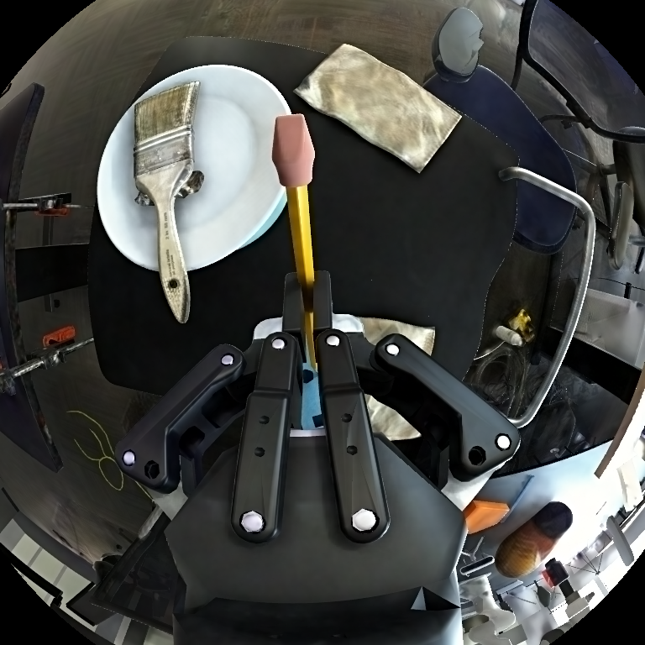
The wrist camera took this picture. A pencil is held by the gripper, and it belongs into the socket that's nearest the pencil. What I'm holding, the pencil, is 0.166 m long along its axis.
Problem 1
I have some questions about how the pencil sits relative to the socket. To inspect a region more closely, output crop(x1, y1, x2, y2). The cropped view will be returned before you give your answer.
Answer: crop(260, 310, 360, 410)
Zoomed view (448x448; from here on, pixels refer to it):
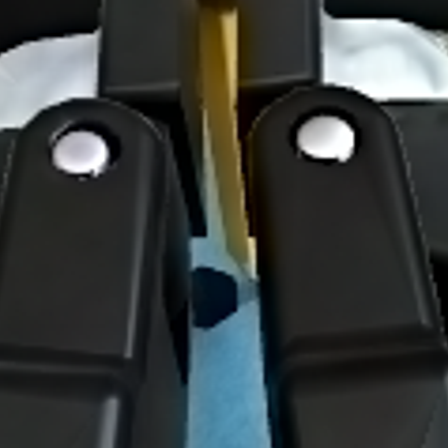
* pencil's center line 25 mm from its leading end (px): (244,207)
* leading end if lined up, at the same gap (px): (203,295)
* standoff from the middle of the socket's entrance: 0 mm

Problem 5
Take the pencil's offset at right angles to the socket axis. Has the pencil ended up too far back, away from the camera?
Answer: Yes
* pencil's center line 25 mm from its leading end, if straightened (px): (241,192)
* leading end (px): (253,279)

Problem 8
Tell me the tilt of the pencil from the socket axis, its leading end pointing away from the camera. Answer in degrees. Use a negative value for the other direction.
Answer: 6

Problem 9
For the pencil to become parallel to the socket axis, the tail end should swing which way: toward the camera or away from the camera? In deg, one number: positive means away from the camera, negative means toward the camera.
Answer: 6
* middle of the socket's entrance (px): (203,297)
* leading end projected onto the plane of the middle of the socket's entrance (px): (253,281)
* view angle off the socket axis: 31 degrees
